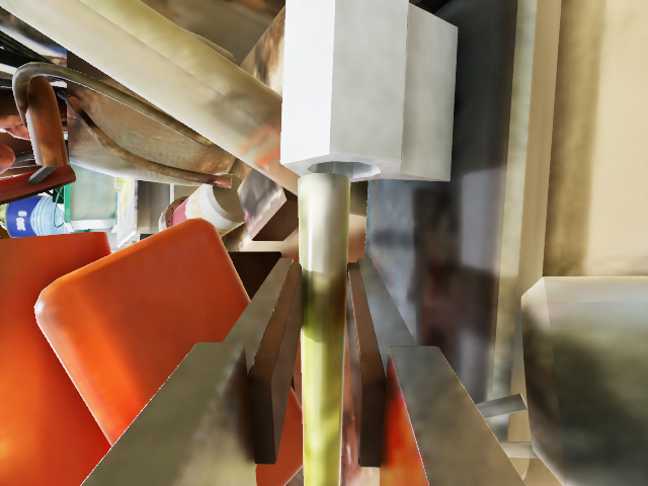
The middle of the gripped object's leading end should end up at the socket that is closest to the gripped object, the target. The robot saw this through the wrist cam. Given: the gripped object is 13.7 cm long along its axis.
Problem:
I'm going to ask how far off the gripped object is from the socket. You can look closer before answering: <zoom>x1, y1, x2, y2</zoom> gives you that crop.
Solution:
<zoom>130, 140, 460, 470</zoom>
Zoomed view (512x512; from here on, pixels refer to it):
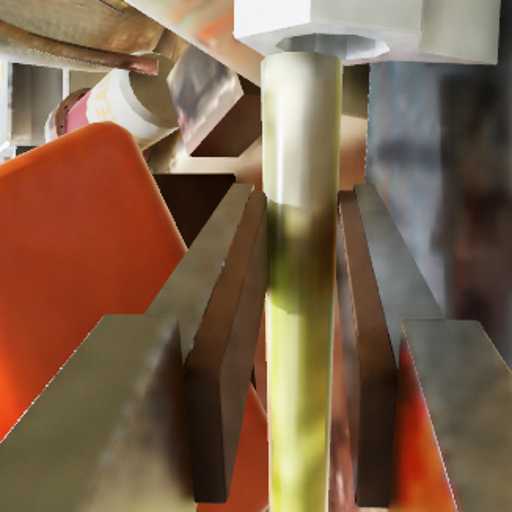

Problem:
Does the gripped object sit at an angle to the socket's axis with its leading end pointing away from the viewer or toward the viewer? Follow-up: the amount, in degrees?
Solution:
3° away

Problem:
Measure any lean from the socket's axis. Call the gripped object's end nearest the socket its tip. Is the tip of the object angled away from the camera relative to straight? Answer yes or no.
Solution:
yes

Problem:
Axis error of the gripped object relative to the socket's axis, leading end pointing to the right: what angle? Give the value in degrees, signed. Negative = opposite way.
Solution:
-2

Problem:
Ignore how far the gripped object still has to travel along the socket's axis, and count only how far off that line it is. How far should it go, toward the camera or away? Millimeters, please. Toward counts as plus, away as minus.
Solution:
+3 mm

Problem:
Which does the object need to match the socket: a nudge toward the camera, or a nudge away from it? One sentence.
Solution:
It needs a nudge toward the camera.

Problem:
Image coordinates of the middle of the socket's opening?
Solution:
(332, 48)

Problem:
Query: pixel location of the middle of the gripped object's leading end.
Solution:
(301, 62)

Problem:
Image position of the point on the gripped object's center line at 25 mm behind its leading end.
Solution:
(300, 205)

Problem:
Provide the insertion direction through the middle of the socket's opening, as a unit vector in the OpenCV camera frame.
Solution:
[0.04, -1.00, -0.03]

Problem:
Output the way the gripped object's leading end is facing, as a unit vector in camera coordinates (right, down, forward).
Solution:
[0.01, -1.00, 0.03]

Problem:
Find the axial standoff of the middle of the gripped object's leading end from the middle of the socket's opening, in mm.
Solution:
2

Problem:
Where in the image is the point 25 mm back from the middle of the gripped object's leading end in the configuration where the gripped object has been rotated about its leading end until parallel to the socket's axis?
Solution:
(296, 204)

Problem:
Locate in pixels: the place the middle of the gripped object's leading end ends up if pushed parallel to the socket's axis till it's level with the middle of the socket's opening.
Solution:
(302, 50)
